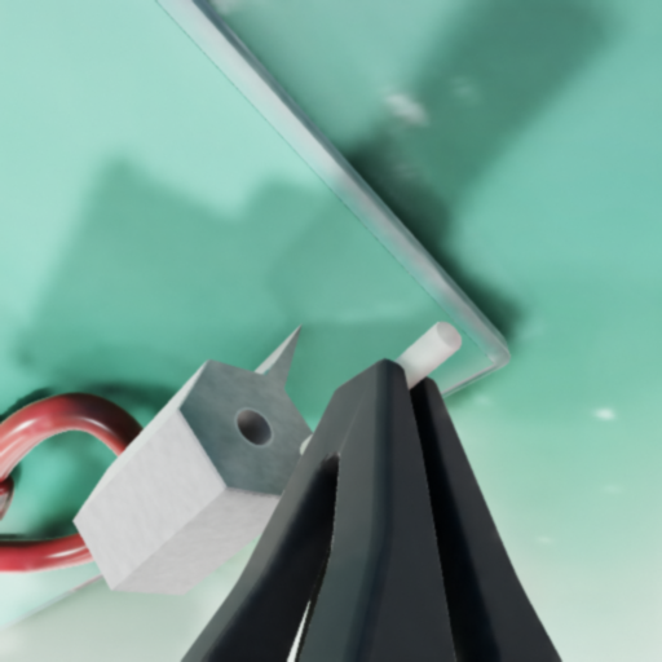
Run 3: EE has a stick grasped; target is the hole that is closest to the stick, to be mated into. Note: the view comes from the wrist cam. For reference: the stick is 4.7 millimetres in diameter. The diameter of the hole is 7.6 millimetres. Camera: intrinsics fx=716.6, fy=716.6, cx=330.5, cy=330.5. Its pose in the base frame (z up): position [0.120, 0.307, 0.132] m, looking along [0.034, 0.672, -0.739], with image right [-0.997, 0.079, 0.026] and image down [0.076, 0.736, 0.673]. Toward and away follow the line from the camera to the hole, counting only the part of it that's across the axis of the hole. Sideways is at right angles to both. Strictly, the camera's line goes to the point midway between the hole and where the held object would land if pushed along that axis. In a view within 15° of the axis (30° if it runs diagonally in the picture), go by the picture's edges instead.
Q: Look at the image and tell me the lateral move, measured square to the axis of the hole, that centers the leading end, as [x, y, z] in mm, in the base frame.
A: [4.2, -3.9, -9.9]
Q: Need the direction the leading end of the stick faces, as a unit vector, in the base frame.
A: [0.60, 0.80, -0.11]
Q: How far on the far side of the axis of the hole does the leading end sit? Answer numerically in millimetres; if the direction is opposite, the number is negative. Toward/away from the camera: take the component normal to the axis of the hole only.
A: -4.9
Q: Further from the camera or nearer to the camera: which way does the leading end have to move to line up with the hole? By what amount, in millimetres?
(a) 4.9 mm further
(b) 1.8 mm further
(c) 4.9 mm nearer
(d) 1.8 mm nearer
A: a
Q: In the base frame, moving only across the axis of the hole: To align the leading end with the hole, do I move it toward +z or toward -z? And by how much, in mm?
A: -z, 9.9 mm
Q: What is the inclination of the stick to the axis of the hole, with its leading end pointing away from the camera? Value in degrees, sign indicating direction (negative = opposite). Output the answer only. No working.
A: 9
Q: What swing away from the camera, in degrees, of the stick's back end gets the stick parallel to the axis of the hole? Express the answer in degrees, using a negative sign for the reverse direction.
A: 9
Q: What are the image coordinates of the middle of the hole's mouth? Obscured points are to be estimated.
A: (254, 427)
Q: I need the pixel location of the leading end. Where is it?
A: (311, 453)
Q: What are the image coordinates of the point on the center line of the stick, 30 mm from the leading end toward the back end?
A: (416, 362)
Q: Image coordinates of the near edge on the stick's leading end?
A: (303, 461)
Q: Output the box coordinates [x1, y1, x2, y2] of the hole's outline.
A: [237, 410, 271, 444]
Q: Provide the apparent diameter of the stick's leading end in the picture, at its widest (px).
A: 27 px
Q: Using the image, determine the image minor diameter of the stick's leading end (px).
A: 20 px
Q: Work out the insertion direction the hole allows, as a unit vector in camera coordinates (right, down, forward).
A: [-0.61, 0.59, 0.52]
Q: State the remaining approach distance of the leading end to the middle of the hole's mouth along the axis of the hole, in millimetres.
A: 10.0 mm
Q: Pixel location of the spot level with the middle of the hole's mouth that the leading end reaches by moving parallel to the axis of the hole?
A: (277, 481)
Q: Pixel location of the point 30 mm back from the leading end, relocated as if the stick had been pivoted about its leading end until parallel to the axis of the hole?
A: (430, 353)
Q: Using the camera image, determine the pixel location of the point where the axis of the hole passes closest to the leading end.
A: (285, 398)
